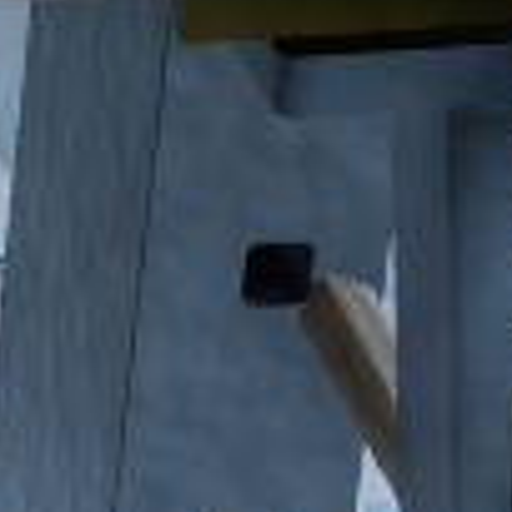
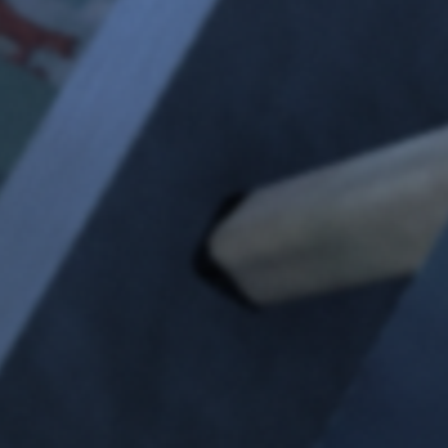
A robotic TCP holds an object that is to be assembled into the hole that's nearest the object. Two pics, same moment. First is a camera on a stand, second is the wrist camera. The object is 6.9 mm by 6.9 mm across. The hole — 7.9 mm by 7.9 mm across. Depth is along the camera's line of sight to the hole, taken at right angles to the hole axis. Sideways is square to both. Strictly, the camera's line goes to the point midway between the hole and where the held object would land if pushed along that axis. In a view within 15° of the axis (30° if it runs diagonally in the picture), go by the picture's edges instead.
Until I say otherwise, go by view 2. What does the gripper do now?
Turn the object 15.4 degrees anticlockwise, as seen from its rear end. Shift the object 3.6 mm further from the camera. Then slide it straight in.
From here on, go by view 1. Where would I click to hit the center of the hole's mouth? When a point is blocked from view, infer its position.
(278,274)
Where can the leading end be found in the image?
(330,297)
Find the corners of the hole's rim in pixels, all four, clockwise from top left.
(246,243), (317,240), (309,304), (239,307)
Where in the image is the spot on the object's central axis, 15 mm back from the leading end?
(367,363)
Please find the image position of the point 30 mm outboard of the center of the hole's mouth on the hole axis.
(357,406)
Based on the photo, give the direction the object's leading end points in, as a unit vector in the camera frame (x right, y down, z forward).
[-0.30, -0.43, 0.85]
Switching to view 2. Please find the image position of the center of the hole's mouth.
(250,253)
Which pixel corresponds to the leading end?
(253,249)
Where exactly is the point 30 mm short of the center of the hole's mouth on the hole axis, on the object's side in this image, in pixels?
(402,204)
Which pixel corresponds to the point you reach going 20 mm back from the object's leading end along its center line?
(362,220)
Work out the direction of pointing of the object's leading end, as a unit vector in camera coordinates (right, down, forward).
[-0.41, 0.12, 0.91]
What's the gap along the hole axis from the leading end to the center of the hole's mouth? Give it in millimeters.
10.4 mm
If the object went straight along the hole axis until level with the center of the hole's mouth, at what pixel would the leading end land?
(208,264)
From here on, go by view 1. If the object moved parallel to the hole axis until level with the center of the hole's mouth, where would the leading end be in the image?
(302,252)
